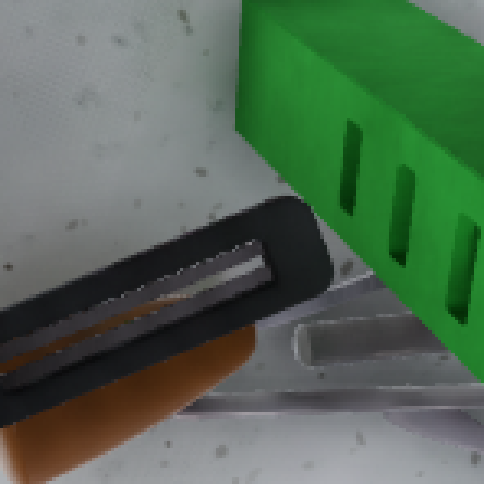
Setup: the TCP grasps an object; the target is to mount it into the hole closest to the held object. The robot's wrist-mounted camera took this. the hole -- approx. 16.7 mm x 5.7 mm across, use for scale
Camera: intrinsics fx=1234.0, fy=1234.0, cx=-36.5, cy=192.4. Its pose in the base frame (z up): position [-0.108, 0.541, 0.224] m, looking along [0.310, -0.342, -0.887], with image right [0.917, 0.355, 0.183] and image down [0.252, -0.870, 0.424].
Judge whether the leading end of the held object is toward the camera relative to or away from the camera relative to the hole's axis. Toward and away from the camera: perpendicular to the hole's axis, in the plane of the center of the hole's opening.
Toward

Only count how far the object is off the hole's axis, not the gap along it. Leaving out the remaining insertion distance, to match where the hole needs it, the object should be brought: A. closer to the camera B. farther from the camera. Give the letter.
B

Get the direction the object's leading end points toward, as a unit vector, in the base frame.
[0.78, 0.62, -0.06]

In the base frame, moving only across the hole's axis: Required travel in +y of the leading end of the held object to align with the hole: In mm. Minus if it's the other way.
-0.2

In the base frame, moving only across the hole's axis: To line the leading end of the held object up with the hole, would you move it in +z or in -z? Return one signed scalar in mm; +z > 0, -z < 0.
-3.6

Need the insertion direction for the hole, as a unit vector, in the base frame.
[0.91, 0.41, 0.00]

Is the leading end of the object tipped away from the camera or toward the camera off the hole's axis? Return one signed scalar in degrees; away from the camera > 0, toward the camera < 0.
-4

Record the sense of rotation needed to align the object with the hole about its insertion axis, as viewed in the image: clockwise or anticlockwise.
clockwise

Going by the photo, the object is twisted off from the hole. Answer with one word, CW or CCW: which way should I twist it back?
CW
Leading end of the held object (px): (318, 236)
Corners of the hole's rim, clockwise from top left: (398, 158), (417, 174), (404, 269), (387, 252)
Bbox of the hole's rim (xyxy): [387, 158, 417, 269]
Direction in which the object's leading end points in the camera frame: [0.93, -0.37, 0.08]
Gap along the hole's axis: 15.4 mm
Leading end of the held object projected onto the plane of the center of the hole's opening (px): (413, 223)
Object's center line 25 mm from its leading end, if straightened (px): (160, 259)
